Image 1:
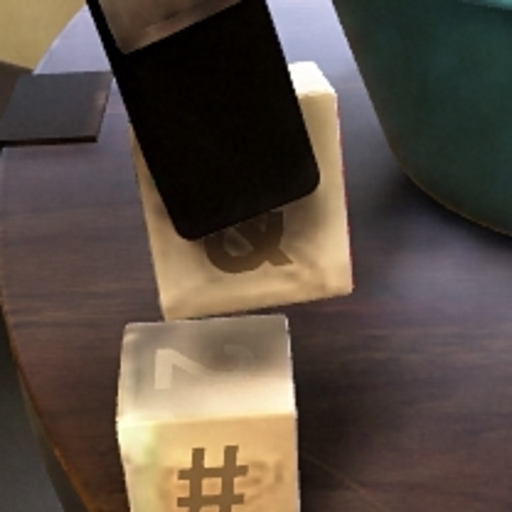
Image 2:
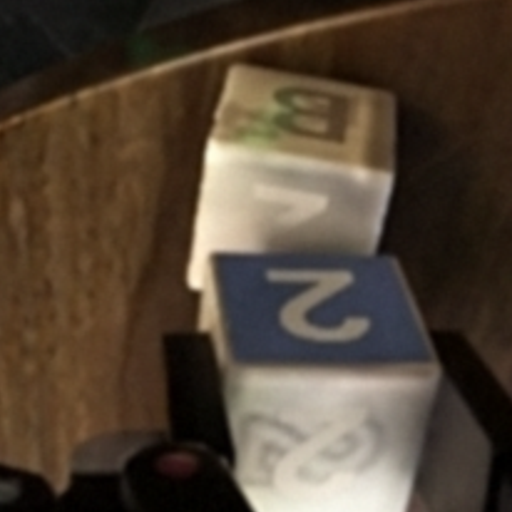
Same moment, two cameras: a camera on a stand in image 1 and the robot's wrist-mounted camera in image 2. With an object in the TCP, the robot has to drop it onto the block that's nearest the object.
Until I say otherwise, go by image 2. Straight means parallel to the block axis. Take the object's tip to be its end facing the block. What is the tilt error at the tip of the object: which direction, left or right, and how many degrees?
Left, 13°
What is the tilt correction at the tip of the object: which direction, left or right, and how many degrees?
Right, 13°
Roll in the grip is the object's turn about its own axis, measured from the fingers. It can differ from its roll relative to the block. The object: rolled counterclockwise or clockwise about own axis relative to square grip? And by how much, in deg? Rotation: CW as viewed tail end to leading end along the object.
clockwise, 1 degree
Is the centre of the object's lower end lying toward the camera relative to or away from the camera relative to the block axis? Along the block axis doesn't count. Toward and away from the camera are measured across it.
away
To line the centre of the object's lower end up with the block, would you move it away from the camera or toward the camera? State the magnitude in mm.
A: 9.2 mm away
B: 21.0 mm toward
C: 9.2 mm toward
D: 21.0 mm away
C
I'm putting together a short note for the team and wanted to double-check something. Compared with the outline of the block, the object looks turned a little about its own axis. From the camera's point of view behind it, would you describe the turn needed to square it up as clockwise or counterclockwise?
Clockwise
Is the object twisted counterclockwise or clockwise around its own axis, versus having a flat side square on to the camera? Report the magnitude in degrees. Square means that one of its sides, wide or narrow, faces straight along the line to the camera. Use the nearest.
clockwise, 19 degrees
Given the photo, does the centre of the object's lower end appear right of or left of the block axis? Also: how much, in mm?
right, 3.0 mm
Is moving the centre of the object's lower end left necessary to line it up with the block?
yes
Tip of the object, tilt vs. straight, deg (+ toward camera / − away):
-4°
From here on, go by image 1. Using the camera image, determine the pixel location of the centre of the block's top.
[204, 363]
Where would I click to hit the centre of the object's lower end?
[252, 281]
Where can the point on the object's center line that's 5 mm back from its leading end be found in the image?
[248, 250]
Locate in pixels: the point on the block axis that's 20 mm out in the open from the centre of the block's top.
[194, 257]
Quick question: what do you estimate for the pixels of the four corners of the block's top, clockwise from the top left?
[122, 321], [287, 310], [296, 411], [113, 422]
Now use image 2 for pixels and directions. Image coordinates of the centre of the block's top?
[286, 234]
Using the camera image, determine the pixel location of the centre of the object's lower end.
[290, 330]
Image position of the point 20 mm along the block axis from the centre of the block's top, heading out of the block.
[274, 307]
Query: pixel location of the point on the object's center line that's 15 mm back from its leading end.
[305, 389]
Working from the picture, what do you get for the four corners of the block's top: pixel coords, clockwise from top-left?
[208, 139], [394, 173], [356, 322], [185, 289]
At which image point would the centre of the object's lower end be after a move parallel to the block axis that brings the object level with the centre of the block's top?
[297, 282]
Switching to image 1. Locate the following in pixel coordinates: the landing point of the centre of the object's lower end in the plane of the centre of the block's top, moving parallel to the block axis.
[256, 348]
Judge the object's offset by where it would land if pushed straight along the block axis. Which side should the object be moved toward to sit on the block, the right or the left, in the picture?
left
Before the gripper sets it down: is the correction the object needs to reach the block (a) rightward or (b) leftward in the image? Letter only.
b
